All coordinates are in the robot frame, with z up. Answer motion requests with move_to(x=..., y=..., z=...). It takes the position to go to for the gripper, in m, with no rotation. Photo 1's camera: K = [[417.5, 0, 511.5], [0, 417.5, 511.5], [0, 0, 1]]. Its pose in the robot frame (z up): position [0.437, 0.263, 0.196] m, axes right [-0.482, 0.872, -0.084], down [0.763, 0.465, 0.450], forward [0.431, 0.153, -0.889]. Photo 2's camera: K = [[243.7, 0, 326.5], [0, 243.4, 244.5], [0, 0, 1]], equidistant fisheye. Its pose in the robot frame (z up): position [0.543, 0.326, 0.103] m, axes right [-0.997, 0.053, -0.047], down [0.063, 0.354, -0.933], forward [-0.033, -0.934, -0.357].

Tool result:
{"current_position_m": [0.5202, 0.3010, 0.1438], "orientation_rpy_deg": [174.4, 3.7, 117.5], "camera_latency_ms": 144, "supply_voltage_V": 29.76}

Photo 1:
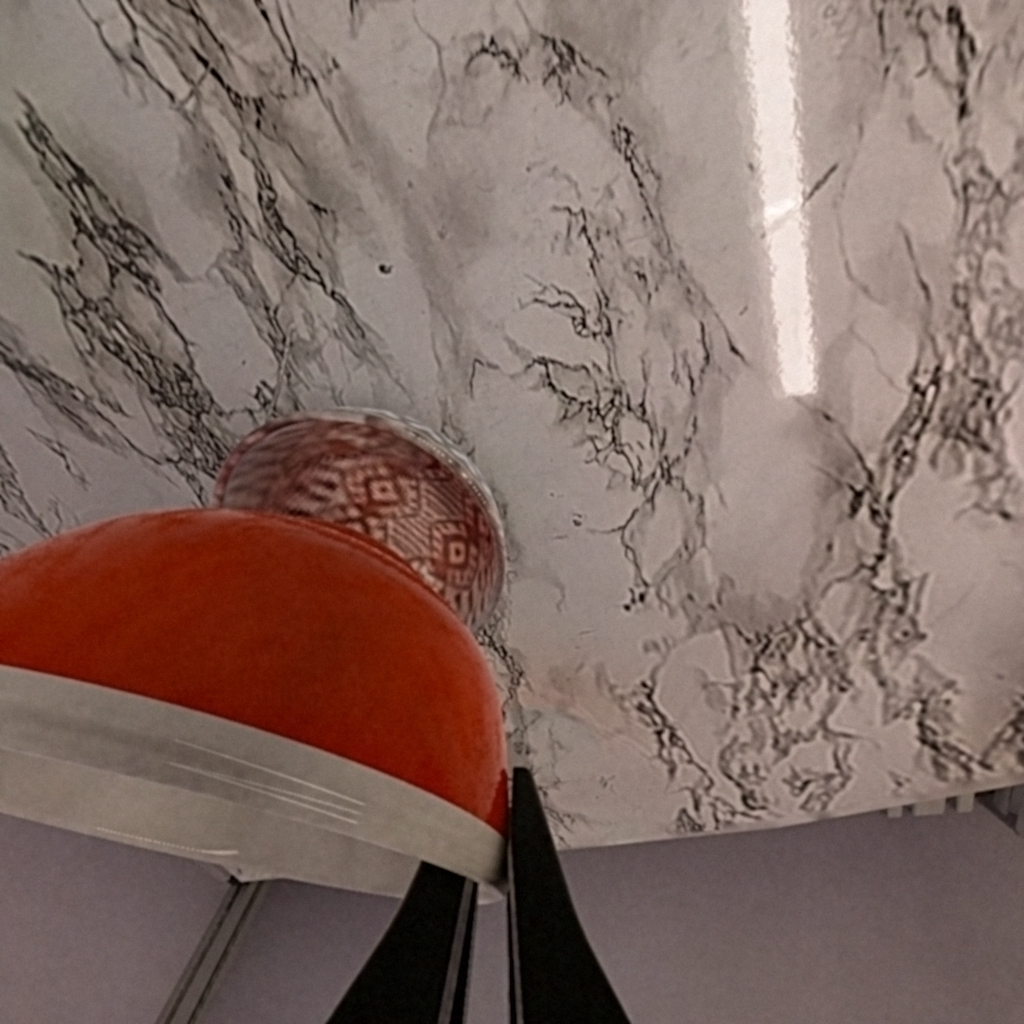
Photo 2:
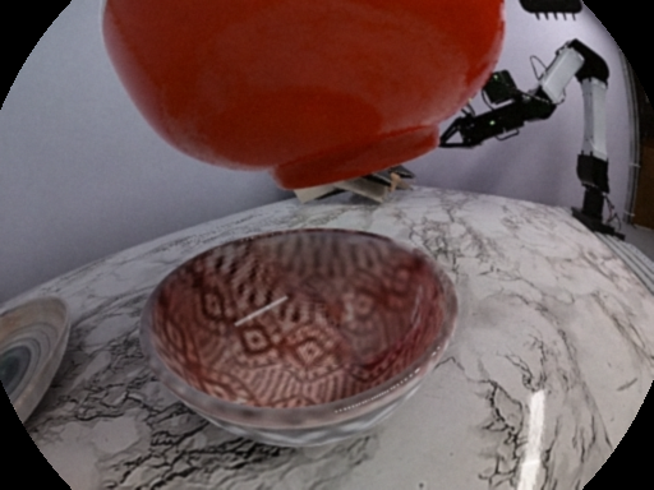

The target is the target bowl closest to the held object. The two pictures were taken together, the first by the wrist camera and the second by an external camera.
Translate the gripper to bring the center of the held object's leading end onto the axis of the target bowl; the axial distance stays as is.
move_to(x=0.5446, y=0.2973, z=0.1438)
